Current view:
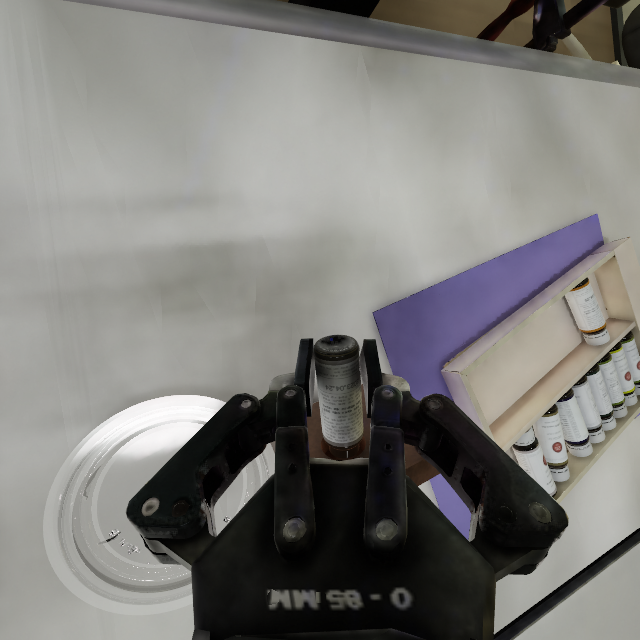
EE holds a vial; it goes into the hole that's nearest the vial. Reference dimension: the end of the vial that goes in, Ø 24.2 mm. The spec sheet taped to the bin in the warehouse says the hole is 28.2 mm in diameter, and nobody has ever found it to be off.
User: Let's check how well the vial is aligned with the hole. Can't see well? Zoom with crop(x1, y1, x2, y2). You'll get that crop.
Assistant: crop(250, 280, 470, 500)
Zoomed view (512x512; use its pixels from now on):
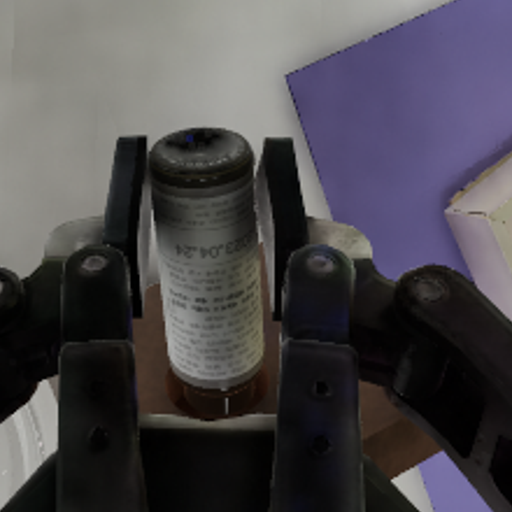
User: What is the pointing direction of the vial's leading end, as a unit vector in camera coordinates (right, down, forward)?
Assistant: [0.09, 0.92, 0.38]
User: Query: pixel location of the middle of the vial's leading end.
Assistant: (219, 388)
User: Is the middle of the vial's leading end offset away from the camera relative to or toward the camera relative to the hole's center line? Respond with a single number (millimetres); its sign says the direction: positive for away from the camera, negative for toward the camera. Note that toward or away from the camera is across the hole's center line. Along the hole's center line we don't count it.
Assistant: -8
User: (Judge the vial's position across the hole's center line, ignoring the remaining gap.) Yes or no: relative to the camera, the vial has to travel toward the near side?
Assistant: No
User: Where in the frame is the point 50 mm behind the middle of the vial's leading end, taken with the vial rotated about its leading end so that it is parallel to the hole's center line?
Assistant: (204, 224)
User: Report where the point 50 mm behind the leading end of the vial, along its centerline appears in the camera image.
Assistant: (205, 223)
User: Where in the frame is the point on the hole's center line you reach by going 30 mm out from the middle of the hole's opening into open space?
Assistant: (208, 287)
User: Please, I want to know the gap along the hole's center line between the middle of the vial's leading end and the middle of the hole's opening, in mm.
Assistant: 4 mm
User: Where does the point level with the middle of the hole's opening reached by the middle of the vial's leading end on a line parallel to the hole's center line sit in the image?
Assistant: (220, 400)
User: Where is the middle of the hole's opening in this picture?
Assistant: (216, 379)
